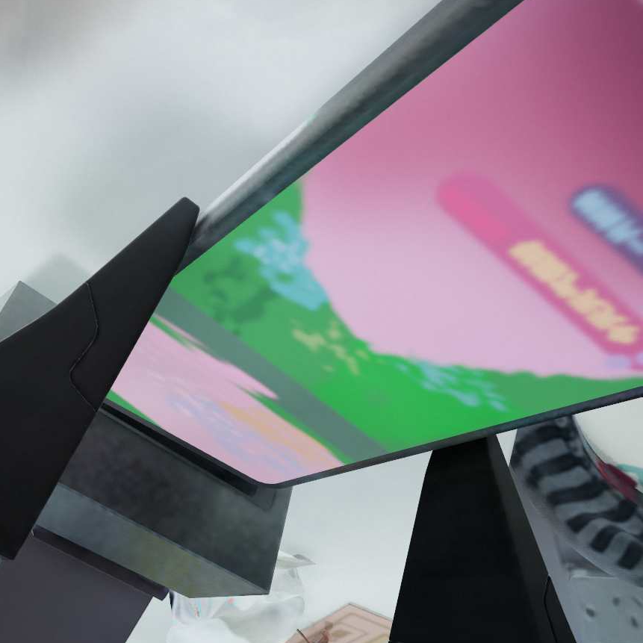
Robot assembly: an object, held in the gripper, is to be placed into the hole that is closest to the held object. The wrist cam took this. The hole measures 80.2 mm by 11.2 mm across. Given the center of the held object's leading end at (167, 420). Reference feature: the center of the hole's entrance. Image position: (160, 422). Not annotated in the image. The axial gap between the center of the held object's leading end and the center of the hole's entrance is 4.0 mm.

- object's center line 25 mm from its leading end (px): (212, 399)
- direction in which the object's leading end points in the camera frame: [-0.58, 0.38, 0.72]
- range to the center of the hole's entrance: 20.2 cm
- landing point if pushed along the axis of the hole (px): (159, 423)
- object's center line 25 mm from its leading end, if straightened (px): (219, 401)
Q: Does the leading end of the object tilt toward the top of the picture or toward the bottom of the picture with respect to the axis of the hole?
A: down
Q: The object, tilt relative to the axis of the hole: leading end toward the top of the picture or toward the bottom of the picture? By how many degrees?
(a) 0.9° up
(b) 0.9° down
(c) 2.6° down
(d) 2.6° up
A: c
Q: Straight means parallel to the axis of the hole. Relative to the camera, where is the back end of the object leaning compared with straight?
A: Toward the camera
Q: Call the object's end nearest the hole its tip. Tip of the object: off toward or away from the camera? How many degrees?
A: Away, 4.3°
